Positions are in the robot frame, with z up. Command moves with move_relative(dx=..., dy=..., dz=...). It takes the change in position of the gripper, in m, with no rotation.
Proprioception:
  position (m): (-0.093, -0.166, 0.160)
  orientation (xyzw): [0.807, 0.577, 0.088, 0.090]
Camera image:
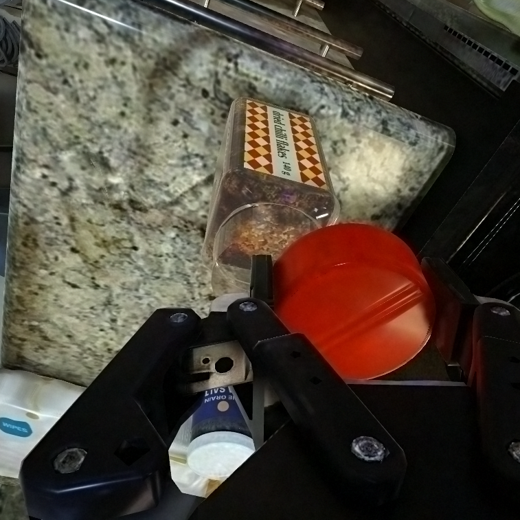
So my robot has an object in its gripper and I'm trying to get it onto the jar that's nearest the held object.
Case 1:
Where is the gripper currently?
(-0.093, -0.166, 0.160)
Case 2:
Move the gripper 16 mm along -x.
move_relative(dx=-0.016, dy=0.000, dz=0.000)
